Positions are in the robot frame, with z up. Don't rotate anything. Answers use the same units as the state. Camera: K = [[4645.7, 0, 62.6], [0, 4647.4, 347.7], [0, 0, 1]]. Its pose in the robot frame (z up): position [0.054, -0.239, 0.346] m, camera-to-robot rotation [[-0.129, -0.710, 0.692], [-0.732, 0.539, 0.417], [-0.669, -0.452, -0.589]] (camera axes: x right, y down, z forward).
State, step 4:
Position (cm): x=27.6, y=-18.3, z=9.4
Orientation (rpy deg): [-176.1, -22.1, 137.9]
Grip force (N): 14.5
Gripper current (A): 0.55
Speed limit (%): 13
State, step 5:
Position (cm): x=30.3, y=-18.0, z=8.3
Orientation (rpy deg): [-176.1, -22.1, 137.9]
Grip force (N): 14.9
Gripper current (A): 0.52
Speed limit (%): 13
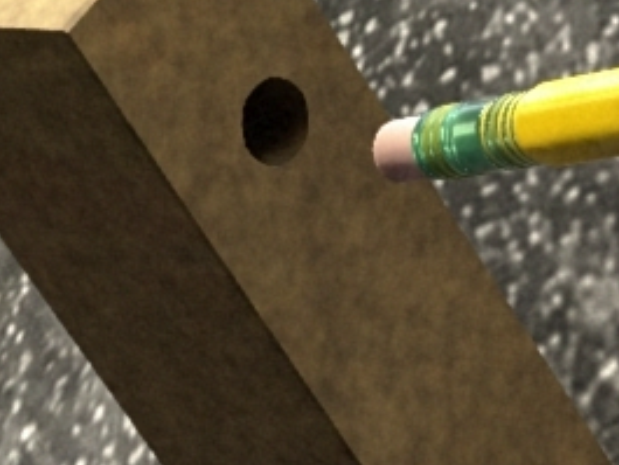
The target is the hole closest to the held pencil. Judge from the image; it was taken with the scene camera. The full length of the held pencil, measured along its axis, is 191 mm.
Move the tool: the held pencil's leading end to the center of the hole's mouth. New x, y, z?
x=31.4, y=-16.9, z=8.6

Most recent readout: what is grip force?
14.9 N

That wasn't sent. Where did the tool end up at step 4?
x=27.6, y=-18.3, z=9.4
